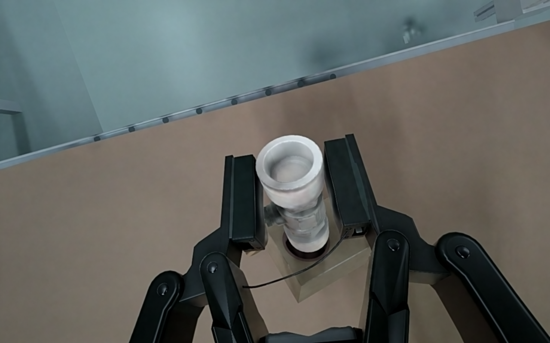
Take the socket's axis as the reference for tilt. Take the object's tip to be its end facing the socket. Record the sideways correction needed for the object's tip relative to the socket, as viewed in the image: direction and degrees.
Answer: Left, 9°
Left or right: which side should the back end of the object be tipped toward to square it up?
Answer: Right
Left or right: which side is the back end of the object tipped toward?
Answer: Left
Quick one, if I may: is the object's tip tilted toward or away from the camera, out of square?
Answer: Away
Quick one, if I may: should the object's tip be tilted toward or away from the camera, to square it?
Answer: Toward
